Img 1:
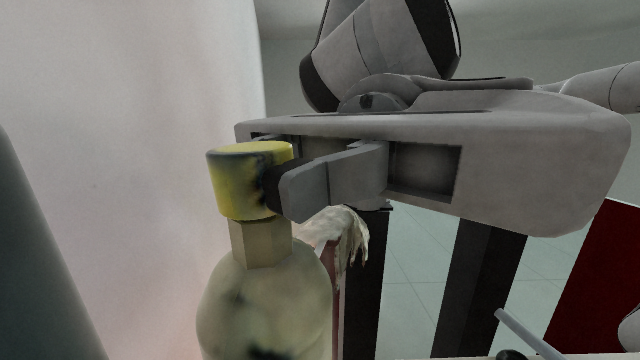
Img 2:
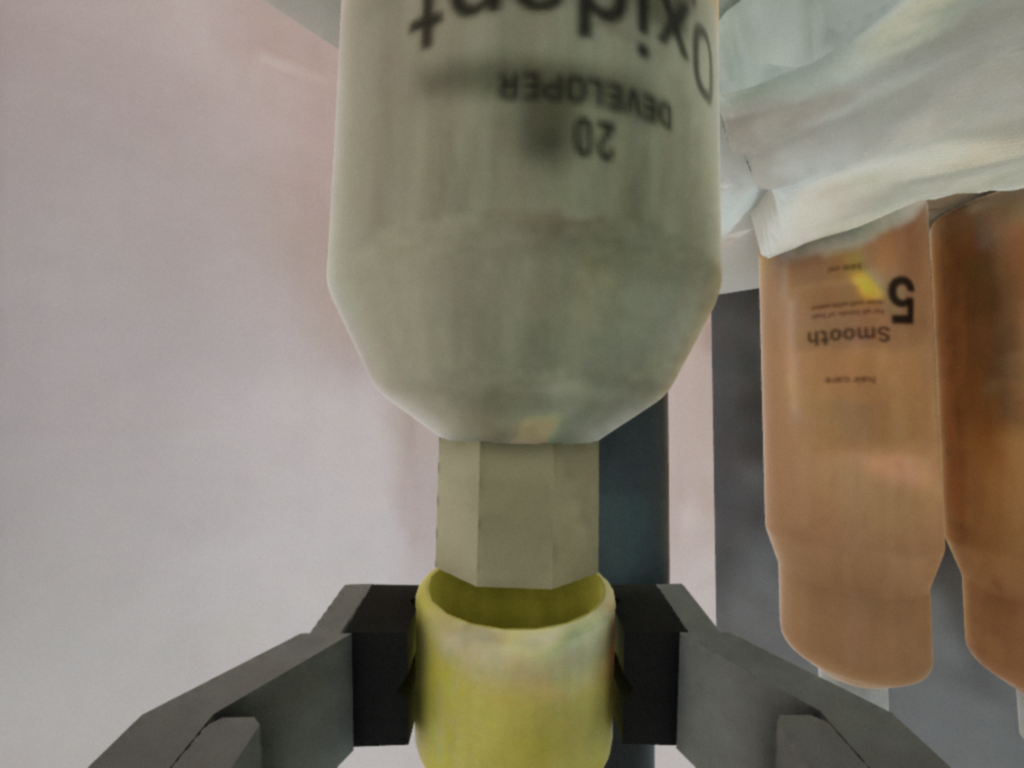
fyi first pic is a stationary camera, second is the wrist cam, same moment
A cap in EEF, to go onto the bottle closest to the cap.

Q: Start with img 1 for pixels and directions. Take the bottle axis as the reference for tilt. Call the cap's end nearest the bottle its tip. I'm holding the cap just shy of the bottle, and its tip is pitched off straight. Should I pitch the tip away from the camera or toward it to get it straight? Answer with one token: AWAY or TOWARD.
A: TOWARD

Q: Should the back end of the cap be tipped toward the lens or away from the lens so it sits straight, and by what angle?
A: Away from the lens, 2°

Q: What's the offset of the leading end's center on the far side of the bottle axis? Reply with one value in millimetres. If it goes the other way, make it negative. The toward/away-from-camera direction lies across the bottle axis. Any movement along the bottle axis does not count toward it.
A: 0

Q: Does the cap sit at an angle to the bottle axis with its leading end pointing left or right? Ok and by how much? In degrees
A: 3° right
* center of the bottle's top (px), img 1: (261, 209)
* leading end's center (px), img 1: (260, 201)
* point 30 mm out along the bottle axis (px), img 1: (254, 142)
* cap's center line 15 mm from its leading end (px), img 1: (254, 169)
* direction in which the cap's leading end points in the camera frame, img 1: [0.05, 0.94, 0.33]
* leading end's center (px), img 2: (515, 582)
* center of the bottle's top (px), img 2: (517, 559)
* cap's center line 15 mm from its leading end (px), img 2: (514, 668)
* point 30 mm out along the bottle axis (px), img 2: (514, 741)
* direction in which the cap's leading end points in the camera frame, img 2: [0.01, -1.00, 0.00]
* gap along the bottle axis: 4 mm
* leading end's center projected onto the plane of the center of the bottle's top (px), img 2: (515, 559)
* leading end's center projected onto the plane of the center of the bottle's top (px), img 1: (261, 209)
